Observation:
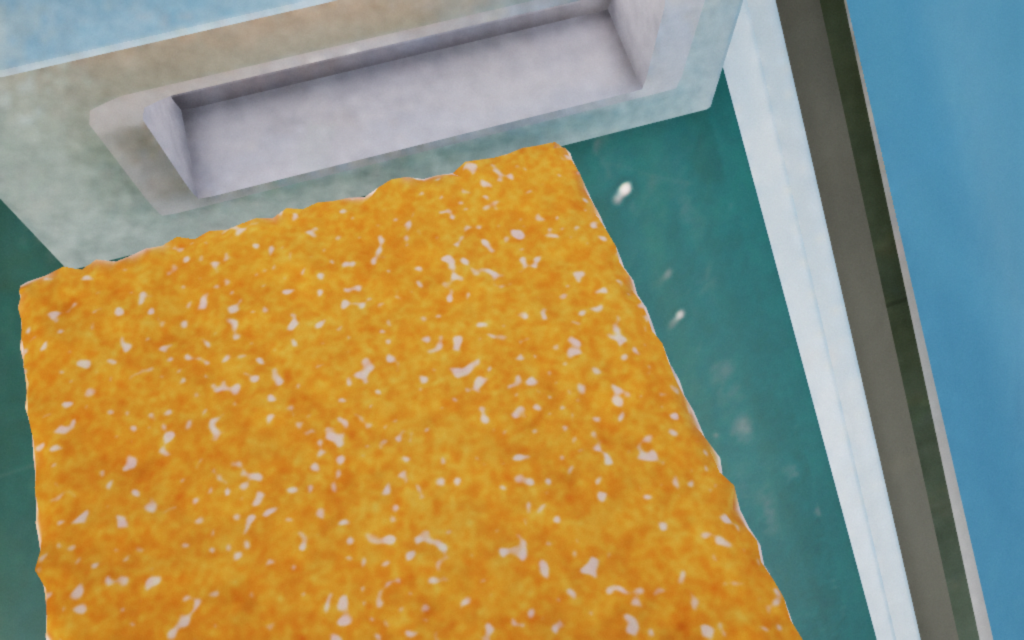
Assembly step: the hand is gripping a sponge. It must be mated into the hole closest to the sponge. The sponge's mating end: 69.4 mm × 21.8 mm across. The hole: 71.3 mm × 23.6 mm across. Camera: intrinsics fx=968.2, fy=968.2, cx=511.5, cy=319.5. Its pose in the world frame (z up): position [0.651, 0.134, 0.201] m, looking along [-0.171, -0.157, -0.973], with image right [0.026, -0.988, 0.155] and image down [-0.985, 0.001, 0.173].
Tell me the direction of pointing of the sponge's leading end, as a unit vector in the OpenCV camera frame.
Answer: [-0.32, -0.82, 0.48]

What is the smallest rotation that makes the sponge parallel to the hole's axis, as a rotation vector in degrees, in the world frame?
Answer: [1, -7, -2]

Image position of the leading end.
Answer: (316, 248)

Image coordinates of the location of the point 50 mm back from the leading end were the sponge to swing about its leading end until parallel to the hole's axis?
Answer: (409, 630)

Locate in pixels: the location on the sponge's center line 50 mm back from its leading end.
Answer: (419, 616)

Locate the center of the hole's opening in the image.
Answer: (418, 95)

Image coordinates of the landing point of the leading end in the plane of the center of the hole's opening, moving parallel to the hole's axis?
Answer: (287, 130)

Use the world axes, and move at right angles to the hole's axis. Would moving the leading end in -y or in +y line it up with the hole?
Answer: -y

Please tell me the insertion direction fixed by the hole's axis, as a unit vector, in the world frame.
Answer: [0.79, 0.22, -0.57]

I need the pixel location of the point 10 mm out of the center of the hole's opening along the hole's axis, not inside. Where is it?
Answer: (437, 153)

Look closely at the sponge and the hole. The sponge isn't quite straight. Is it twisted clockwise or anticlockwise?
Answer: clockwise

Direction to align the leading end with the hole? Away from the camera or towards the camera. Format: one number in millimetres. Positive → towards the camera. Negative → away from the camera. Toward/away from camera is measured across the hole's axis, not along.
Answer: 0

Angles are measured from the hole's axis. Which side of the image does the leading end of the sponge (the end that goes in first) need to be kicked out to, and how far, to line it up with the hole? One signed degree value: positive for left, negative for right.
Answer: -2.2°

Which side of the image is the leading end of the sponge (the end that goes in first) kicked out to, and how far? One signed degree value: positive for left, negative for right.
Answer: 2.2°

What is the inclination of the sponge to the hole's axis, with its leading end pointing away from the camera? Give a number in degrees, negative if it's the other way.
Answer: 6.7

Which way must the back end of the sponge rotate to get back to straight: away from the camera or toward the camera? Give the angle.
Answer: Away from the camera, 6.7°

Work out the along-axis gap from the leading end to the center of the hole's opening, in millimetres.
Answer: 19 mm
